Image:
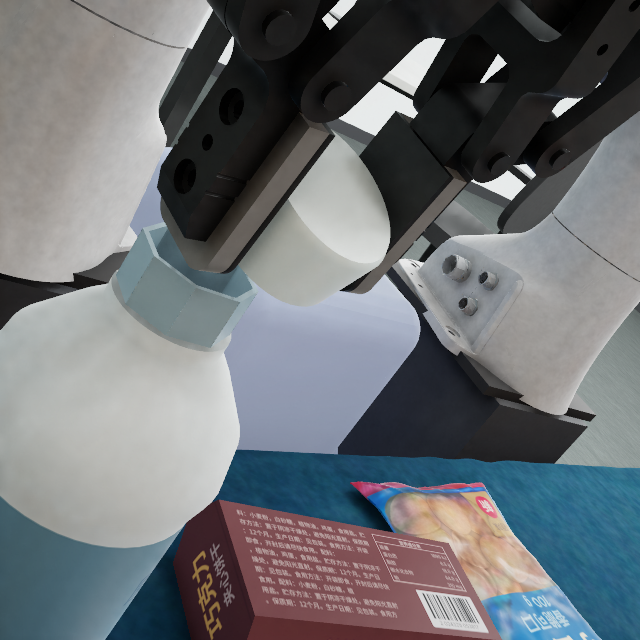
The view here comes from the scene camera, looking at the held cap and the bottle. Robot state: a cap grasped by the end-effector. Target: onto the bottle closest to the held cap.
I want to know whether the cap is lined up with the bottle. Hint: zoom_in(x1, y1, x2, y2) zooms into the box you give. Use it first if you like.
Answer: zoom_in(0, 130, 370, 500)
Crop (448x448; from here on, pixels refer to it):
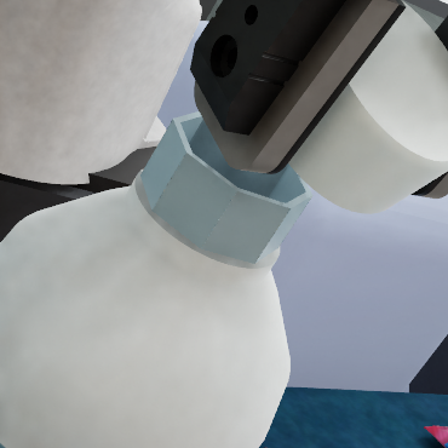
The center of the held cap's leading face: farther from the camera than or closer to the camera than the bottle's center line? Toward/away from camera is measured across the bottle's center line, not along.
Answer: closer
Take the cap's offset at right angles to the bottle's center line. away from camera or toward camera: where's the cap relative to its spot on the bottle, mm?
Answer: toward camera, 11.5 mm
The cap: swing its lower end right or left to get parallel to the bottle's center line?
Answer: right
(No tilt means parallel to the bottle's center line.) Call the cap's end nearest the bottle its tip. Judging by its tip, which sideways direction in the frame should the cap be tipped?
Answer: Right
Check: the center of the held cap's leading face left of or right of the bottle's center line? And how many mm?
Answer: right, 10.5 mm
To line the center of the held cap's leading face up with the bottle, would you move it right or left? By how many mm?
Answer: left, 10.5 mm
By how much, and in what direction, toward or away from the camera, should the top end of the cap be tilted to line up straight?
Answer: 19° away from the camera
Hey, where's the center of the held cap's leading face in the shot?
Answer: (335, 121)
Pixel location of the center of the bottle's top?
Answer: (244, 157)
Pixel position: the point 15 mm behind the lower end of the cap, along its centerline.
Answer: (395, 79)
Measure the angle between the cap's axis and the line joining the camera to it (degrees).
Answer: 56°
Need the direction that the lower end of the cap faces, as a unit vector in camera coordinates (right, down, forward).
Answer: [-0.70, 0.42, 0.57]
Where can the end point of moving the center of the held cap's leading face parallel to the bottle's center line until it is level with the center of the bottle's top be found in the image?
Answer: (279, 207)
